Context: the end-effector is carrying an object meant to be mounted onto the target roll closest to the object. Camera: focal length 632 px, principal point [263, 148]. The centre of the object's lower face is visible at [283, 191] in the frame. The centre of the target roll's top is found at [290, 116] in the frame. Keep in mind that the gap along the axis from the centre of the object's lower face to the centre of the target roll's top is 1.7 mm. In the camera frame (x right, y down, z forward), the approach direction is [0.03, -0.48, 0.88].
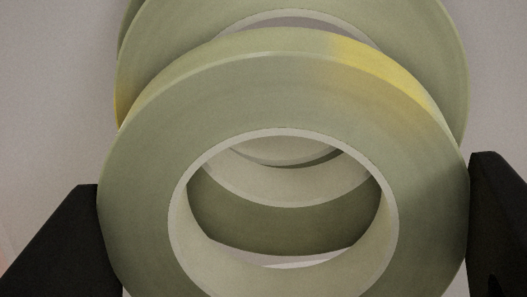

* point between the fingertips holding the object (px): [280, 194]
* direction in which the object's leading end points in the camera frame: [0.04, -0.47, 0.88]
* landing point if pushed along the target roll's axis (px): [283, 185]
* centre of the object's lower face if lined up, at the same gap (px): [290, 121]

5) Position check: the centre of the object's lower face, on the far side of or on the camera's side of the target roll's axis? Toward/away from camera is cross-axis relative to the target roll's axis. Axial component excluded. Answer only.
far side

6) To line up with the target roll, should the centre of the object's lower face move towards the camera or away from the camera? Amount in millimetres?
towards, 11.8 mm

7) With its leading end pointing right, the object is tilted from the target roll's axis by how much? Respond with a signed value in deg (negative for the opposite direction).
1

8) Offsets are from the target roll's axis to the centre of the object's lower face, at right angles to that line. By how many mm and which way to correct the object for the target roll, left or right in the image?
1.2 mm right

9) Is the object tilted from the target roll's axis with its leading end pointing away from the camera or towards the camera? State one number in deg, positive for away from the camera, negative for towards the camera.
0
